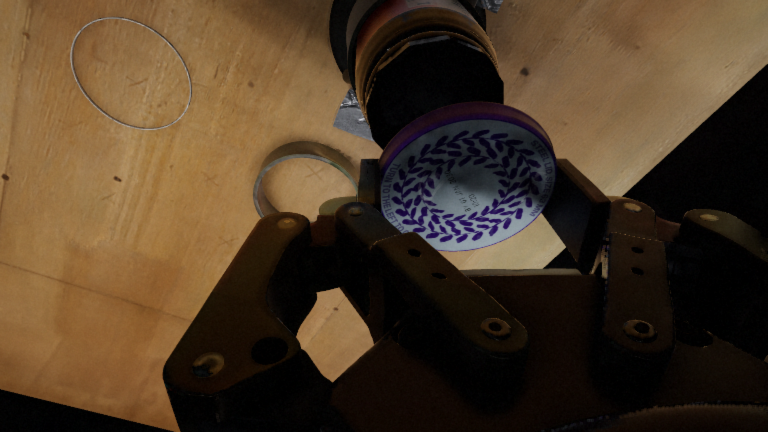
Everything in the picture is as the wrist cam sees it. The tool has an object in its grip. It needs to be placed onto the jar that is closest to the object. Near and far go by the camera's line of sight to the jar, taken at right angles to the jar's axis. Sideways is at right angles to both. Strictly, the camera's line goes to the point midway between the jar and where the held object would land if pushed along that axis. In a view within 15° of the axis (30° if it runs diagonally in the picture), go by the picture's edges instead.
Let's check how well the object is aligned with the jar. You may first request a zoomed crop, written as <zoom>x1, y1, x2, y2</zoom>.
<zoom>280, 0, 610, 330</zoom>
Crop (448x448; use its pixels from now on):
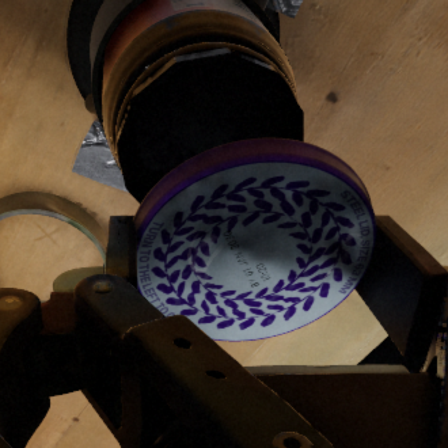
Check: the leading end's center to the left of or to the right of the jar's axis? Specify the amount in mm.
1.5 mm right
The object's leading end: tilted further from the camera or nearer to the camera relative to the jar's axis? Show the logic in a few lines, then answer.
If it were straight, the object would be seen about 33° from end-on
It's seen about 42° from end-on
Its rear end leans 42 - 33 = 9° further from the camera, so its leading end points nearer to the camera
Answer: nearer
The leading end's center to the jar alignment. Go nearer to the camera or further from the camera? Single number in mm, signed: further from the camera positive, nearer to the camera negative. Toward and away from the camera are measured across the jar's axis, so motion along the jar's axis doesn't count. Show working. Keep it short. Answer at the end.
Leading end at [248, 244], jar at [211, 151]
Gap along the axis ≈ 39.6 mm
Pushed straight on, it lands at [226, 181]
Its miss has a component of 33.4 px further from the camera
Scale that way ≈ 2.82 px/mm
Offset = 33.4 / 2.82 = 11.8 mm
Answer: -11.8
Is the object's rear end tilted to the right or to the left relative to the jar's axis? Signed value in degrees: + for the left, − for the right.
+3
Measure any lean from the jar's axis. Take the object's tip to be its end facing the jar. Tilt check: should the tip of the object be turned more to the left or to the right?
left
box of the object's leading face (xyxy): [127, 136, 371, 325]
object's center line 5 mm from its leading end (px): [251, 256]
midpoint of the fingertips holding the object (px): [241, 239]
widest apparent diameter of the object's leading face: 248 px
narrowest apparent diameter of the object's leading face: 183 px
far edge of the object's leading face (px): [274, 319]
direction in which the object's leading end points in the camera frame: [-0.04, -0.70, 0.71]
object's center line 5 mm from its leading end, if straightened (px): [251, 254]
